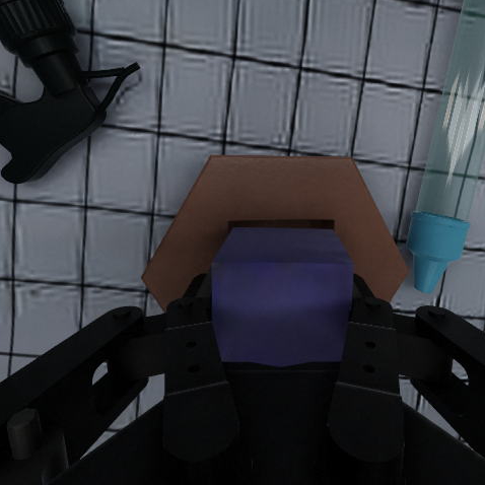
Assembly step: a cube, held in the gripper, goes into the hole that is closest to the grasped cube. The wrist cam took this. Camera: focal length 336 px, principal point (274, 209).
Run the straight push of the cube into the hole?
No. Swing the cube's tail end 7° right, pivoting on its leading end. Then guide it straight in.

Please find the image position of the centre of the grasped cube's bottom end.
(281, 277)

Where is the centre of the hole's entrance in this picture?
(281, 274)

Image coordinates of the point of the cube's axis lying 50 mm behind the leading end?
(285, 332)

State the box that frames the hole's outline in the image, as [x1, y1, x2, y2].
[226, 219, 335, 329]

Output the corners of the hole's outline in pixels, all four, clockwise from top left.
(226, 219), (335, 219), (330, 325), (227, 329)

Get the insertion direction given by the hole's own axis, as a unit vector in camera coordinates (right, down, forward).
[-0.11, -0.15, 0.98]

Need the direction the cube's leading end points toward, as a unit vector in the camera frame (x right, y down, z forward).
[0.00, -0.19, 0.98]

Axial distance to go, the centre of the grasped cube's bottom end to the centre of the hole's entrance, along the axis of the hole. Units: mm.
4.2 mm

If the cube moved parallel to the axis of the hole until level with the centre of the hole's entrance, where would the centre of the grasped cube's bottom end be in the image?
(280, 274)
